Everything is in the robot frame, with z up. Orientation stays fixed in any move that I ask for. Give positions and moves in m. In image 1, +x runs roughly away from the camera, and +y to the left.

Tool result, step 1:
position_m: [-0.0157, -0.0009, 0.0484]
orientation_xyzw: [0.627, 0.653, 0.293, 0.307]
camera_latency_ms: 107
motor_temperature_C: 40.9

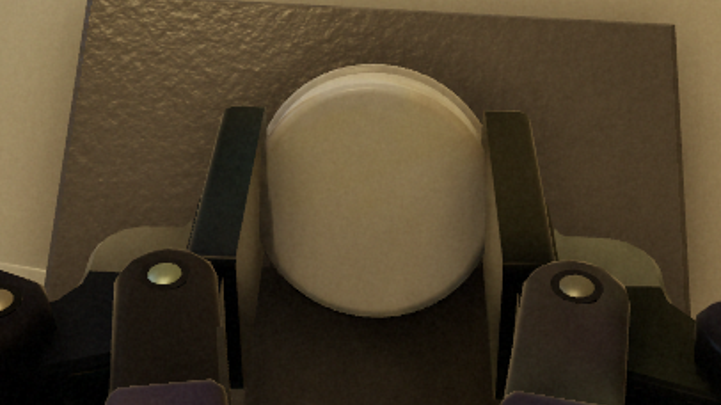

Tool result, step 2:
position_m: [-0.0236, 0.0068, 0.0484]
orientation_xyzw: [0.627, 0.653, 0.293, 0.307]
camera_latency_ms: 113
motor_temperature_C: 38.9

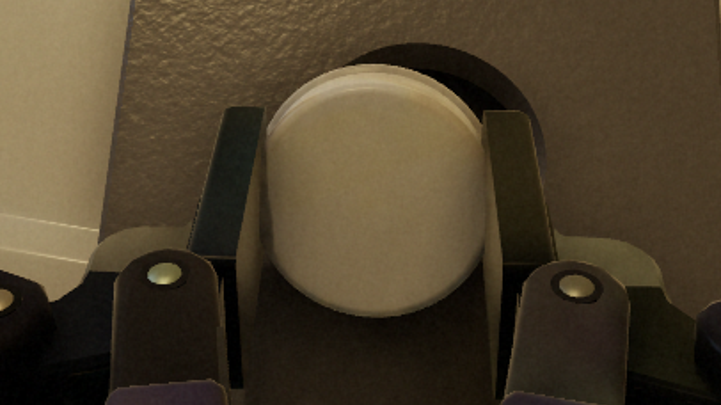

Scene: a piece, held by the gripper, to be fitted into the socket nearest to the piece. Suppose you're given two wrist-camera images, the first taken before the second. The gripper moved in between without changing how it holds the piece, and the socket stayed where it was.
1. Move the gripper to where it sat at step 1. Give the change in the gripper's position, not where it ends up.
[0.0079, -0.0077, 0.0000]

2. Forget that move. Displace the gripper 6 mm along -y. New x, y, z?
[-0.0236, 0.0008, 0.0484]
